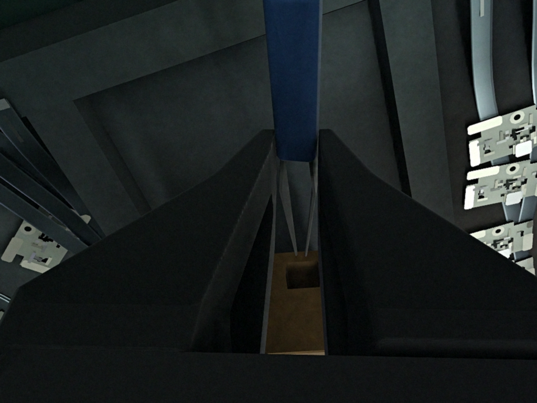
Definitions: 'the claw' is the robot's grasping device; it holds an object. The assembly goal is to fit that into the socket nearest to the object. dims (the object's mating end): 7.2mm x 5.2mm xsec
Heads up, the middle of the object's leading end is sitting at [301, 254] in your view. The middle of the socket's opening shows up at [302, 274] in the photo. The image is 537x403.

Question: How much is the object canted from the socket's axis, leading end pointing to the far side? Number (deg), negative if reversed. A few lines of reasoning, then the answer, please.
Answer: If it were straight, the object would be seen about 24° from end-on
It's seen about 21° from end-on
Its rear end leans 24 - 21 = 3° to the near side, so its leading end points to the far side
Answer: 3
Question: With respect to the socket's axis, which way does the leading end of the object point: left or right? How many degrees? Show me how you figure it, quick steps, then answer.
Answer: Leading end at [301, 254]
50 mm back along its center line: [299, 178]
If it were straight, that would be at [293, 171]
The difference has a component of 4.9 px right
At about 4.16 px/mm, that's 4.9 / 4.16 = 1.2 mm
Its rear end leans asin(1.2 / 50) = 1° that way, so its leading end points left
Answer: 1° left
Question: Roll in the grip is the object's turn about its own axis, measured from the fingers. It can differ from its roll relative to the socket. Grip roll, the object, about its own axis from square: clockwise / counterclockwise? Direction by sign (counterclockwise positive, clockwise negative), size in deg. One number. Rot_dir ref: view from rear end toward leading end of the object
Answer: -5
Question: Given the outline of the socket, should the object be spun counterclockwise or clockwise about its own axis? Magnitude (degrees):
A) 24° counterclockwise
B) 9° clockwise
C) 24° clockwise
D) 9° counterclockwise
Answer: D
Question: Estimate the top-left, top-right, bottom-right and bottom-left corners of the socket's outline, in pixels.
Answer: [284, 262], [318, 260], [321, 287], [286, 289]
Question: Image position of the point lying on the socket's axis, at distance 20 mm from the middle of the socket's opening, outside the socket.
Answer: [300, 250]
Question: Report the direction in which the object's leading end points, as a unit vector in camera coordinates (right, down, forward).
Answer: [0.06, 0.45, 0.89]
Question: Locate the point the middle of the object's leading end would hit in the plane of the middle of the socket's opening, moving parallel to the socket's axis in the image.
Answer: [302, 274]
